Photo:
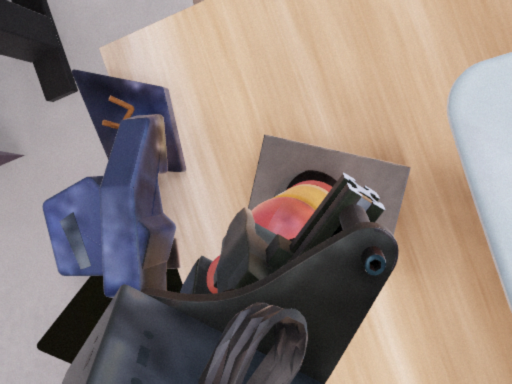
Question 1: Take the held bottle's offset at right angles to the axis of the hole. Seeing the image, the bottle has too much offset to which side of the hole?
The right

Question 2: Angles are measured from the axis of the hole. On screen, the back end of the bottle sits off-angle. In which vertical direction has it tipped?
Down

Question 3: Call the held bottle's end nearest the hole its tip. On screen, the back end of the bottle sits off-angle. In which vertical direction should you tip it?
Up

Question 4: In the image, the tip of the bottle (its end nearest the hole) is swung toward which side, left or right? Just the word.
right

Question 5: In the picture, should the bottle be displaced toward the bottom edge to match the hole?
No
